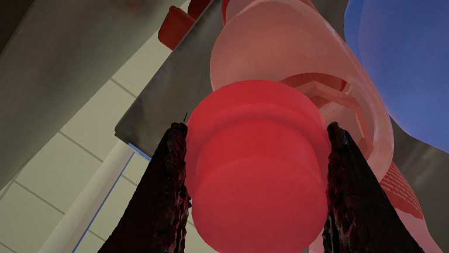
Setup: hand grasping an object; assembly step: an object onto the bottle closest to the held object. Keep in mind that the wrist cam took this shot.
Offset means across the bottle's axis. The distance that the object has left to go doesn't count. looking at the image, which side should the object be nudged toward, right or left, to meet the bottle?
right
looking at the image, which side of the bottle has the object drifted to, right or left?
left
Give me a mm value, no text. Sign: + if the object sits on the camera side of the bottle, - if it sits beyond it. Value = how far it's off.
3.9
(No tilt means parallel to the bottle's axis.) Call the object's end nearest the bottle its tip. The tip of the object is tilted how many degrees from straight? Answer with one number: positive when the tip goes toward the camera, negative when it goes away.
+7°
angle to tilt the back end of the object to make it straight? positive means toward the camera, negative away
+7°
